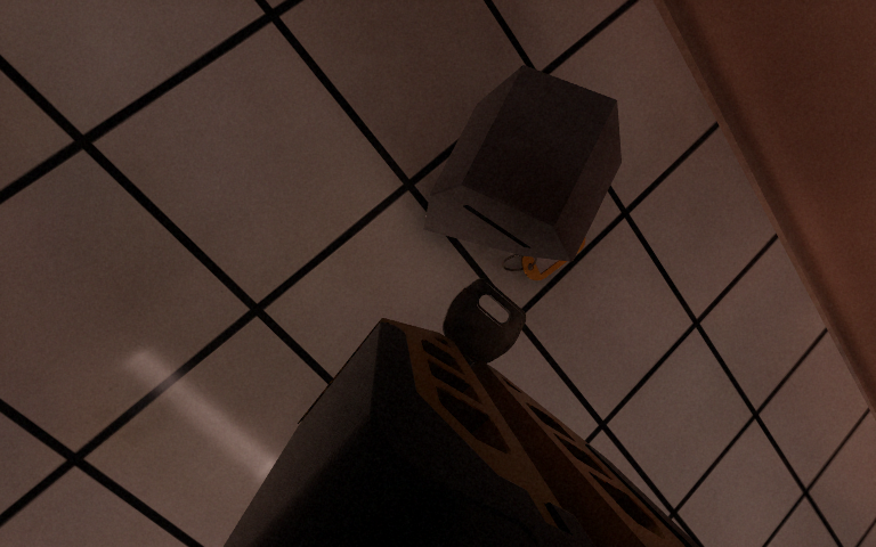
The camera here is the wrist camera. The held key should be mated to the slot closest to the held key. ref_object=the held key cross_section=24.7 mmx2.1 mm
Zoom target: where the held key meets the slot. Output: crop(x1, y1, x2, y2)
crop(410, 160, 670, 420)
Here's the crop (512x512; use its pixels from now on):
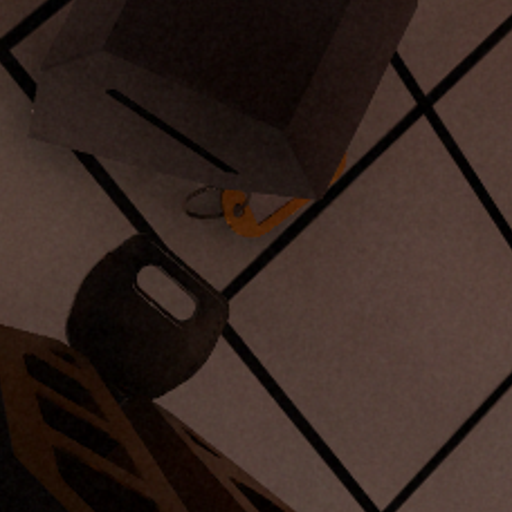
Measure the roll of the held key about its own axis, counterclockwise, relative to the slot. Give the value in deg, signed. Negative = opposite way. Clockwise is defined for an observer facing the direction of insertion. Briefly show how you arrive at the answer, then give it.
Across its leading end, its midline runs from (142, 226) to (233, 305)
Matched to the slot, that would run from (149, 228) to (224, 301)
So it's rolled about 17° counterclockwise
So: 17
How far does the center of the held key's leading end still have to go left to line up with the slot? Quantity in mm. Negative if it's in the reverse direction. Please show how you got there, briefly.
Leading end at (188, 266), slot at (174, 133)
Gap along the axis ≈ 17.4 mm
Pushed straight in, it lands at (234, 173)
Its miss has a component of 71.9 px right
Scale that way ≈ 6.22 px/mm
Offset = 71.9 / 6.22 = 11.6 mm
So: 11.6
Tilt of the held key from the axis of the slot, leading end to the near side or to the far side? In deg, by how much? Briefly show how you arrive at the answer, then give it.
If it were straight, the held key would be seen about 85° from end-on
It's seen about 81° from end-on
Its tail end leans 85 - 81 = 4° to the near side, so its leading end points to the far side
So: Far side, 4°
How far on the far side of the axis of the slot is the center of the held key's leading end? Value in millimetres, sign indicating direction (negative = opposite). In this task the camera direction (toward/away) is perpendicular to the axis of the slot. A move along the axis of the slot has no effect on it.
7.0
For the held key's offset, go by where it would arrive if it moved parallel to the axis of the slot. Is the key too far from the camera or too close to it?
Too far from the camera, by 7.0 mm.
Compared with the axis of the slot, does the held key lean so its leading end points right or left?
Right
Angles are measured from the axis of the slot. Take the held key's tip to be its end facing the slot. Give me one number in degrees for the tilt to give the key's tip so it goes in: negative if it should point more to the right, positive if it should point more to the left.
+13°
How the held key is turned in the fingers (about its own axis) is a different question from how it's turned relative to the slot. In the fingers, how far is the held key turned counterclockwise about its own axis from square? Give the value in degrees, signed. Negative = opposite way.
9
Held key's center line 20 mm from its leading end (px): (111, 359)
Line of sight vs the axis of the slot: 74°
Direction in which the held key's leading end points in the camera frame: [0.64, -0.76, 0.06]
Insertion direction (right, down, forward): [0.46, -0.89, 0.05]
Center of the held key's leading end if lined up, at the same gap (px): (125, 230)
